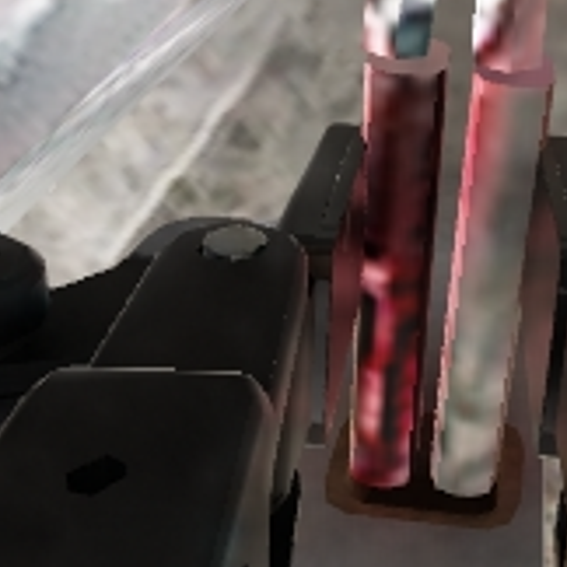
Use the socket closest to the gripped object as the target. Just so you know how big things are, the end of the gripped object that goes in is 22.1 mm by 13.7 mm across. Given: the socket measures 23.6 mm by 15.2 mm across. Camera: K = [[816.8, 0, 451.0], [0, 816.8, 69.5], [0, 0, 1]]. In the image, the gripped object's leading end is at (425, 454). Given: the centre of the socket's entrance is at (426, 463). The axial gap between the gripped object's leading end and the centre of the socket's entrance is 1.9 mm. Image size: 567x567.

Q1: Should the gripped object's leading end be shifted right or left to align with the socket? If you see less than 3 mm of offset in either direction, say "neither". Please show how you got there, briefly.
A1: Leading end at (425, 454), socket at (426, 463)
Gap along the axis ≈ 1.9 mm
Pushed straight in, it lands at (424, 463)
Its miss has a component of 1.8 px left
Scale that way ≈ 6.6 px/mm
Offset = 1.8 / 6.6 = 0.3 mm
Answer: neither

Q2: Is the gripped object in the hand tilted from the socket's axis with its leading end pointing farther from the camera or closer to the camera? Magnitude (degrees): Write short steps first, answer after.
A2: If it were straight, the gripped object would be seen about 38° from end-on
It's seen about 44° from end-on
Its tail end leans 44 - 38 = 6° farther from the camera, so its leading end points closer to the camera
Answer: Closer, 6°

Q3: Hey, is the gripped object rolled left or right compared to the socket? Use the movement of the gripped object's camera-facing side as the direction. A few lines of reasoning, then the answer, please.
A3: Across its leading end, its midline runs from (353, 448) to (496, 460)
Matched to the socket, that would run from (354, 443) to (496, 465)
So it's rolled about 5° right
Answer: Right

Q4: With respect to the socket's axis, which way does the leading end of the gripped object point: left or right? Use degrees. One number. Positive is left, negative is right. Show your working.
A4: Leading end at (425, 454)
50 mm back along its center line: (453, 157)
If it were straight, that would be at (427, 176)
The difference has a component of 26.8 px right
At about 7.93 px/mm, that's 26.8 / 7.93 = 3.4 mm
Its tail end leans asin(3.4 / 50) = 4° that way, so its leading end points left
Answer: +4
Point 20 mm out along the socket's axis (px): (427, 367)
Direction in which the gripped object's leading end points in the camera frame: [-0.09, 0.93, 0.35]
